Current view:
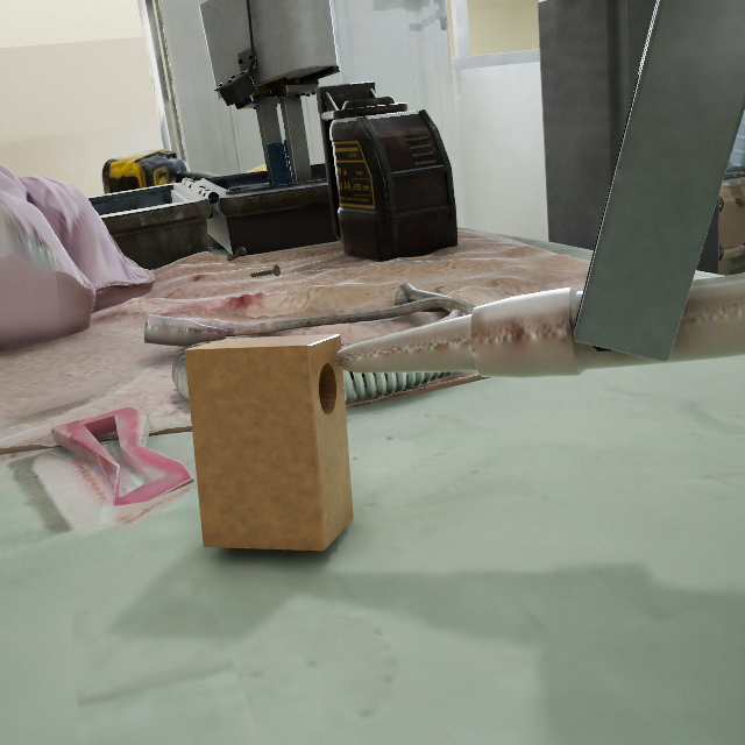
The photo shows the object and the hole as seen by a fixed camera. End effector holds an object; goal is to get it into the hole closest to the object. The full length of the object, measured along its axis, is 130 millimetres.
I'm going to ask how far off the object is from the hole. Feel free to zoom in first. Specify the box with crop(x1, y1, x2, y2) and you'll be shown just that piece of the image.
crop(310, 250, 550, 490)
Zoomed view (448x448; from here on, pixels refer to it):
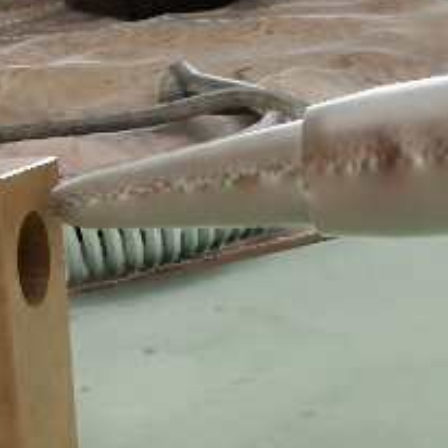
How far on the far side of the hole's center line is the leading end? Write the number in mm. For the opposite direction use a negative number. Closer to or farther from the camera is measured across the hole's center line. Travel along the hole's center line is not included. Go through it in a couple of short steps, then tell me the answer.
Leading end at (58, 205), hole at (34, 259)
Gap along the axis ≈ 1.5 mm
Pushed straight in, it lands at (47, 205)
Its miss has a component of 14.7 px to the far side
Scale that way ≈ 2.39 px/mm
Offset = 14.7 / 2.39 = 6.2 mm
Answer: +6.2
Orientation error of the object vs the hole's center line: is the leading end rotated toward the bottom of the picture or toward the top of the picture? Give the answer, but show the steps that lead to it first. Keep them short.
Leading end at (58, 205)
30 mm back along its center line: (276, 176)
If it were straight, that would be at (280, 198)
The difference has a component of 22.0 px toward the top of the picture
At about 7.81 px/mm, that's 22.0 / 7.81 = 2.8 mm
Its back end leans asin(2.8 / 30) = 5° that way, so its leading end points toward the bottom of the picture
Answer: down
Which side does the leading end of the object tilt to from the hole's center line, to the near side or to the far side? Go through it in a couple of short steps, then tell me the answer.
Leading end at (58, 205)
30 mm back along its center line: (276, 176)
If it were straight, that would be at (280, 198)
The difference has a component of 2.4 px to the near side
At about 1.35 px/mm, that's 2.4 / 1.35 = 1.8 mm
Its back end leans asin(1.8 / 30) = 3° that way, so its leading end points to the far side
Answer: far side
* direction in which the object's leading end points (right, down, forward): [-0.94, 0.12, 0.32]
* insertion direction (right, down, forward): [-0.96, 0.03, 0.27]
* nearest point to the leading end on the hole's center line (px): (45, 259)
